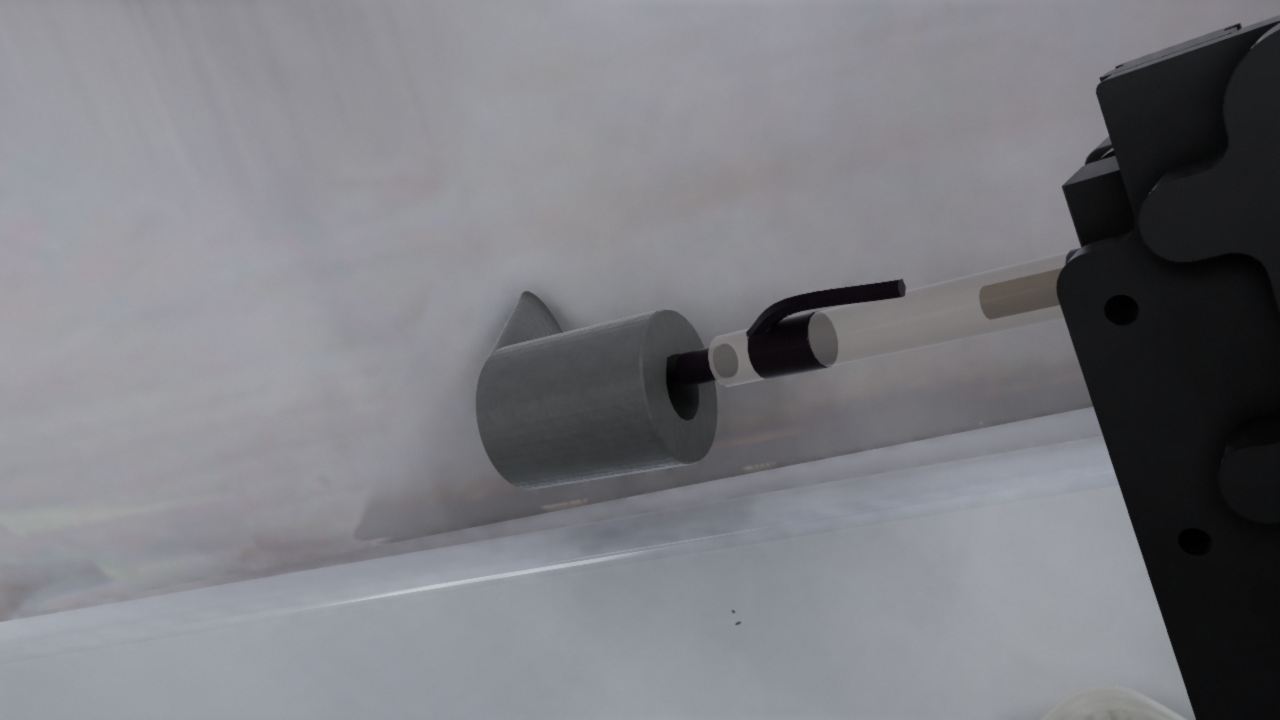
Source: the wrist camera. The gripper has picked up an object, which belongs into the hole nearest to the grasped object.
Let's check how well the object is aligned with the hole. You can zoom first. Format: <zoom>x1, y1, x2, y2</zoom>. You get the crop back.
<zoom>560, 220, 840, 500</zoom>
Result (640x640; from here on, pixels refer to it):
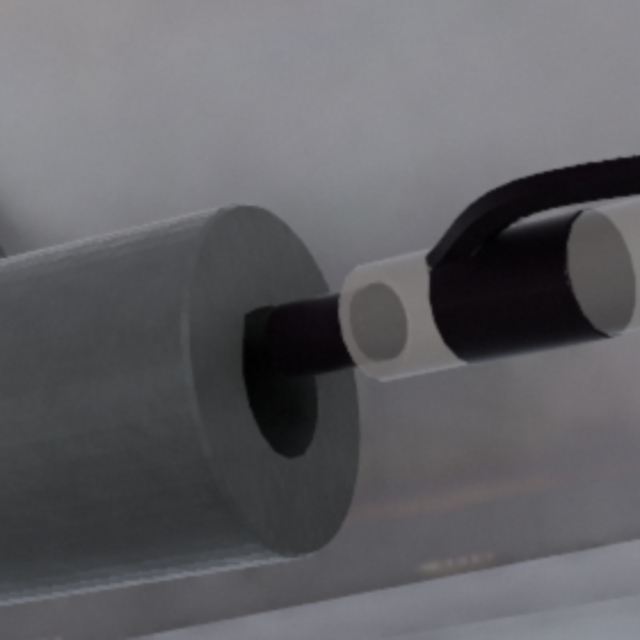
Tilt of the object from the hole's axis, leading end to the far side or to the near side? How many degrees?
Far side, 11 deg
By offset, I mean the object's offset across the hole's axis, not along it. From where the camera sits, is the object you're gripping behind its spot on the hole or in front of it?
In front
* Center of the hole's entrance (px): [279, 378]
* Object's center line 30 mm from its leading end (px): [563, 282]
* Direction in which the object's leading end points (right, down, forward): [-0.75, 0.18, 0.64]
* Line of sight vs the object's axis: 53 deg
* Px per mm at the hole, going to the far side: 4.8
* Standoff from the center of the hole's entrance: 3 mm
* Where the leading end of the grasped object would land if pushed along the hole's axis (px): [257, 348]
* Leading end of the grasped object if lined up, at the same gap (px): [309, 372]
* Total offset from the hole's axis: 5 mm
